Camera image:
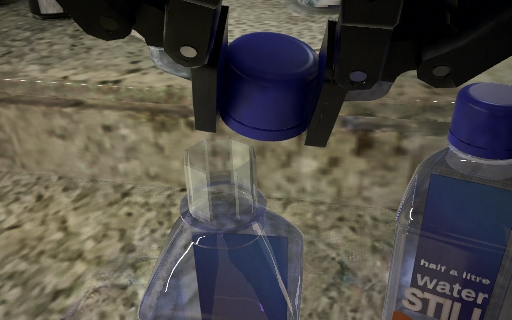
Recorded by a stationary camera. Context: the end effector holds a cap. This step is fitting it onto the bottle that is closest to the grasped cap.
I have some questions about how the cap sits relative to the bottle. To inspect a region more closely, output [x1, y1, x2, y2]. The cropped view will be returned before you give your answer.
[70, 0, 350, 280]
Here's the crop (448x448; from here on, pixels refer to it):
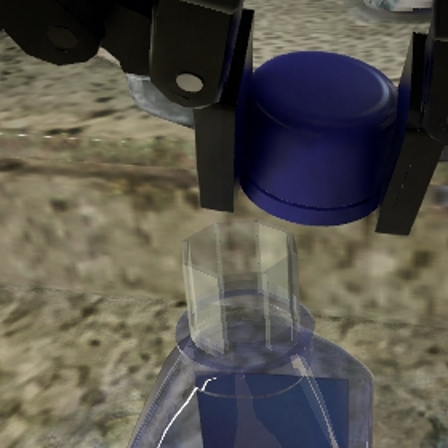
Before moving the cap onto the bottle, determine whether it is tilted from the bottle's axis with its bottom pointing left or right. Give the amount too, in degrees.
7° left
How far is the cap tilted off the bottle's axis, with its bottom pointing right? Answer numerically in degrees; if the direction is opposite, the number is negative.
-7
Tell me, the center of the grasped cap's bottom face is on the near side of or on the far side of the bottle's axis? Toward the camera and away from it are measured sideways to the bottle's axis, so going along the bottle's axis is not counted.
far side
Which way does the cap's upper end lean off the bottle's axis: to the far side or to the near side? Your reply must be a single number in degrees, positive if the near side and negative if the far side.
13
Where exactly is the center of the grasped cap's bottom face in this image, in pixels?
[312, 177]
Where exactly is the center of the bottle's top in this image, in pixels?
[238, 247]
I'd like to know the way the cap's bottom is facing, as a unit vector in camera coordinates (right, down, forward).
[-0.11, 0.73, 0.68]
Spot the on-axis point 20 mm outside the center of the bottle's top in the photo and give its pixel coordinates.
[232, 161]
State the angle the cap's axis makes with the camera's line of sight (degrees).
53
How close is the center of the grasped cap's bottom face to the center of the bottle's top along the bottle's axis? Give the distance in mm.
13.7 mm
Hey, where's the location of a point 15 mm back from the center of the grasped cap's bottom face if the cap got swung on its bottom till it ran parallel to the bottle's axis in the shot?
[310, 109]
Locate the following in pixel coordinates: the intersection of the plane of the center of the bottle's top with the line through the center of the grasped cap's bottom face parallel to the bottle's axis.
[312, 234]
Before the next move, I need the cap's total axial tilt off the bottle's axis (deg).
15
